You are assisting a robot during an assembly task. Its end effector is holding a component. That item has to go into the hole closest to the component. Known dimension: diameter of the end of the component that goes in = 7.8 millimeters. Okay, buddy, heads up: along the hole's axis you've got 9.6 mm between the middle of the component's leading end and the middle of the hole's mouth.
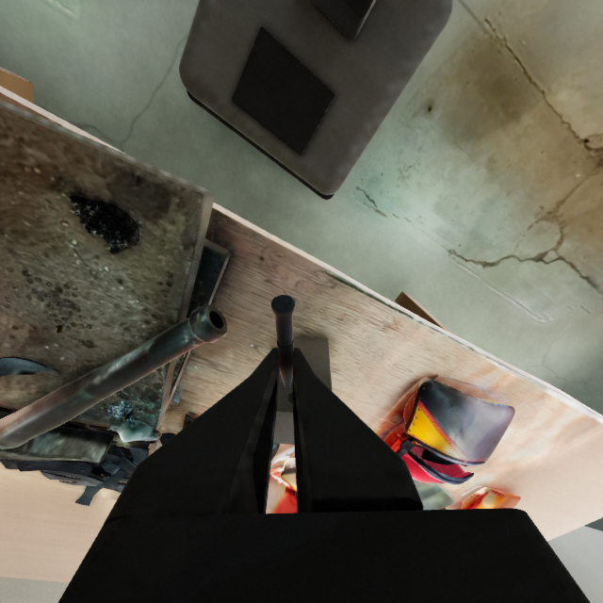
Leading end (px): (287, 387)
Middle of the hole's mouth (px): (294, 397)
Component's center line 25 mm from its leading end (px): (286, 368)
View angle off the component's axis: 23°
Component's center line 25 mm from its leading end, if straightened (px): (287, 356)
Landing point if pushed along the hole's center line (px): (287, 397)
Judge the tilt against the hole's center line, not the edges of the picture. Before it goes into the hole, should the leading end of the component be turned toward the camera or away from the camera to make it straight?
toward
